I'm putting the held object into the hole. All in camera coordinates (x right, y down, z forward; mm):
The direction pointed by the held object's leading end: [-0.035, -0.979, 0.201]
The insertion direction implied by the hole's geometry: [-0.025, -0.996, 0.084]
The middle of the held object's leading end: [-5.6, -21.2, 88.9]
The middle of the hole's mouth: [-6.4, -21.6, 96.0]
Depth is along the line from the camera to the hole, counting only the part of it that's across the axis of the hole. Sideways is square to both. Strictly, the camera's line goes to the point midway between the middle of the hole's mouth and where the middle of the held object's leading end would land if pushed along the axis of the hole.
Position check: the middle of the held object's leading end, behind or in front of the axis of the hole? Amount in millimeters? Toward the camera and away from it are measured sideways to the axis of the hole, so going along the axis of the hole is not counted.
7 mm in front

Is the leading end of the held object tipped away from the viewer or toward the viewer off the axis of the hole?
Away

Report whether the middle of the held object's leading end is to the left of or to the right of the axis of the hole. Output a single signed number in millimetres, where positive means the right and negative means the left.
0
